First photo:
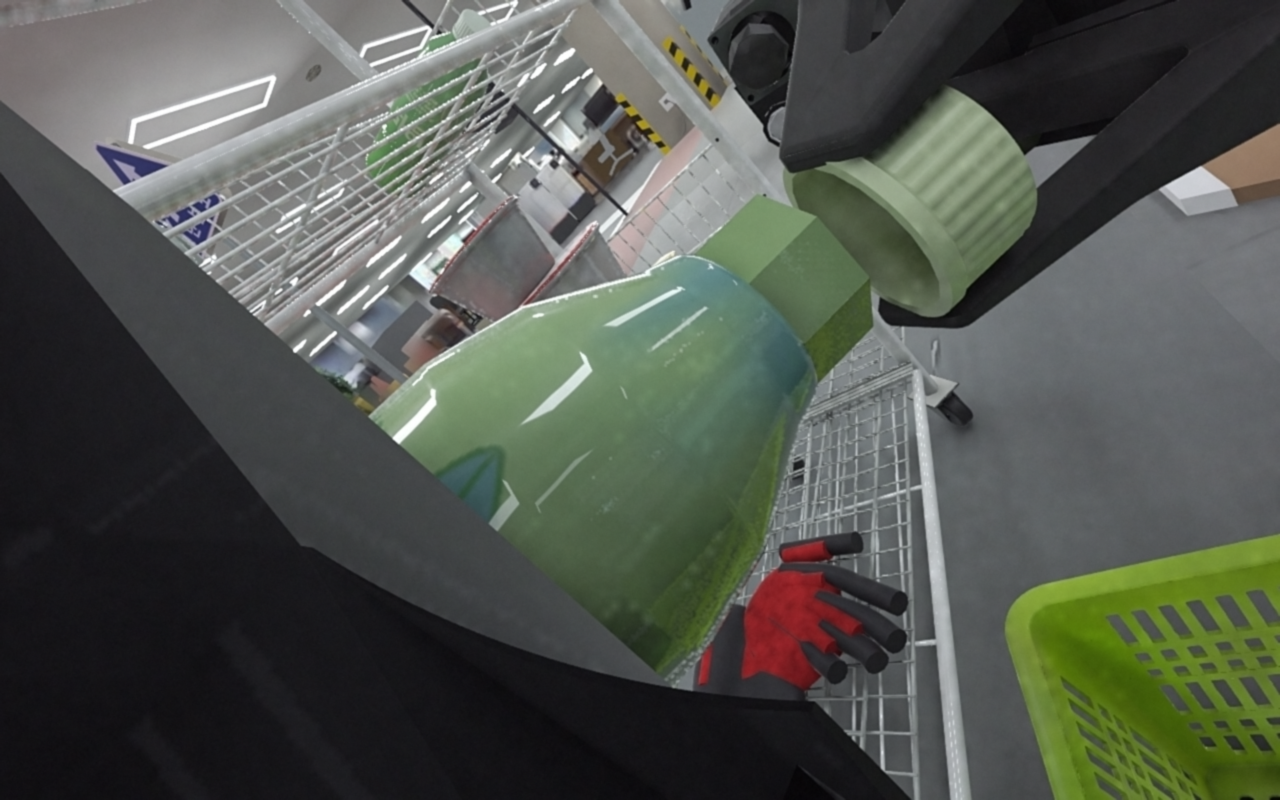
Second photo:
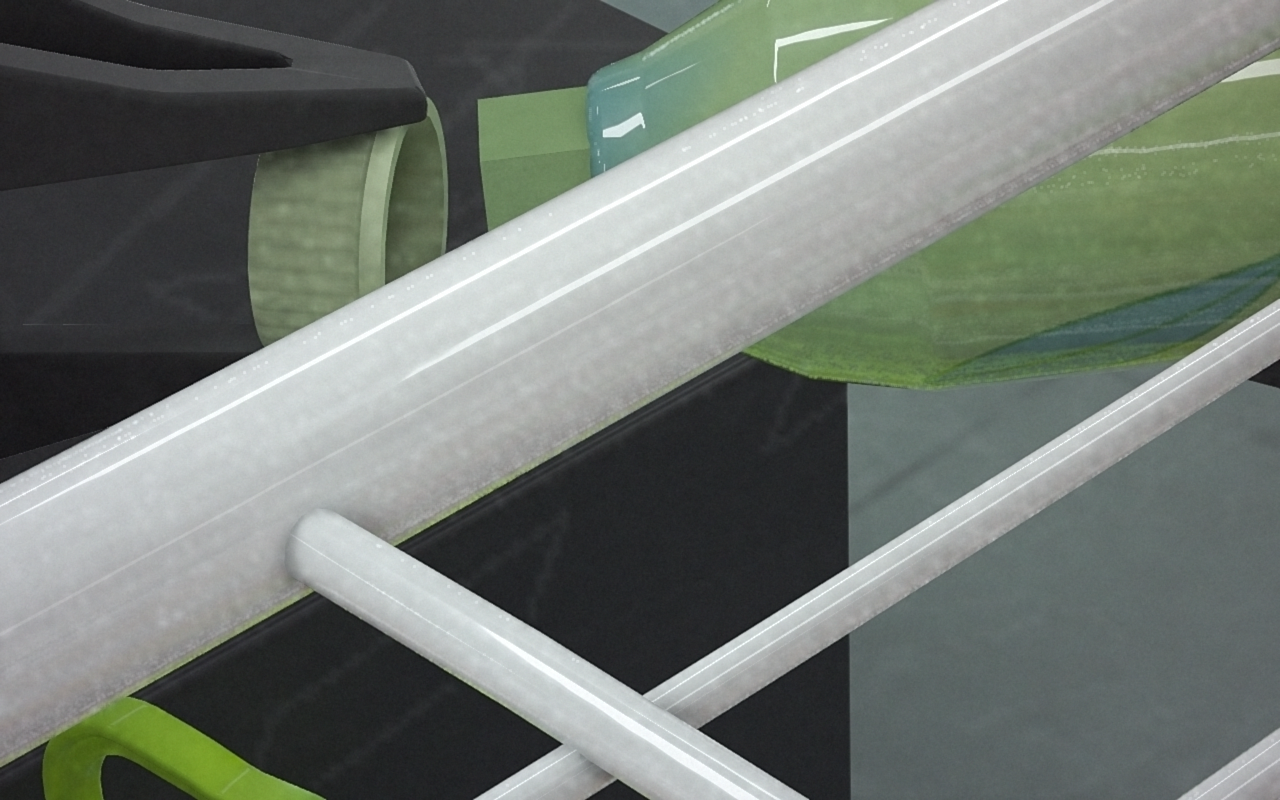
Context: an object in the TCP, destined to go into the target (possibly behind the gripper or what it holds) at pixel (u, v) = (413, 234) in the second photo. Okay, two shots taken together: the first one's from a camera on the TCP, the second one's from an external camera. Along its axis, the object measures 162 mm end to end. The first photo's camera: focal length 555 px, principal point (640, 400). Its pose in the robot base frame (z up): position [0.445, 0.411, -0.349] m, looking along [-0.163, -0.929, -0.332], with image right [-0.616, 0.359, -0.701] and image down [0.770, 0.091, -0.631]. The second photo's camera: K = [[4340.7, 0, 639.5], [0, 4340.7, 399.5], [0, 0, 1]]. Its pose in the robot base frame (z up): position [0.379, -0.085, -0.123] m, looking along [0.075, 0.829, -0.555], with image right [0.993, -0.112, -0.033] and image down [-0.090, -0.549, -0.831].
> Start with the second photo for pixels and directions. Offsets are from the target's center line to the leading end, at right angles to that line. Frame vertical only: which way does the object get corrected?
Toward the bottom
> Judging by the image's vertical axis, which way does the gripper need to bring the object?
Down
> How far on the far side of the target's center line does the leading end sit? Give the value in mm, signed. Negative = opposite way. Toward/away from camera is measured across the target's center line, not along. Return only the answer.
-2
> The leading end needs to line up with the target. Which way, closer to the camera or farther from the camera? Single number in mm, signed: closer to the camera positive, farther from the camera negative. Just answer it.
-2
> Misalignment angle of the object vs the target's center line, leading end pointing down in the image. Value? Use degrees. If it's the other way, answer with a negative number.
11
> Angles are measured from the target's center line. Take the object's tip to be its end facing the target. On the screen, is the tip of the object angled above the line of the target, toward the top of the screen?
No
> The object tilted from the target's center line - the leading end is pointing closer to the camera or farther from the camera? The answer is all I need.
Closer
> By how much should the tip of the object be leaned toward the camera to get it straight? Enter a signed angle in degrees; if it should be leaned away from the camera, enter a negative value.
-7°
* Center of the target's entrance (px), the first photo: (861, 240)
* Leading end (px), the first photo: (800, 269)
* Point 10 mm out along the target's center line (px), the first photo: (813, 289)
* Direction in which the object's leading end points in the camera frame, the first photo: [0.71, -0.70, 0.11]
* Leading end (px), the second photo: (493, 209)
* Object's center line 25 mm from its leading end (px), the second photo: (710, 184)
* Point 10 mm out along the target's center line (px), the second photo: (498, 241)
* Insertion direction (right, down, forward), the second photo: [-0.98, -0.09, 0.17]
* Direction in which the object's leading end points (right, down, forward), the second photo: [-0.99, 0.11, 0.05]
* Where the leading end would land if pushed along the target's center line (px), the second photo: (412, 203)
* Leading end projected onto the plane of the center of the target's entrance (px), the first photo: (847, 220)
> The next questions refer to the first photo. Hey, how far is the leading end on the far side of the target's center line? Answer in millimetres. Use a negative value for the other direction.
-2
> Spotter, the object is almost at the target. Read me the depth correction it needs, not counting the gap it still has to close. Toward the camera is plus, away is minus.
-2 mm
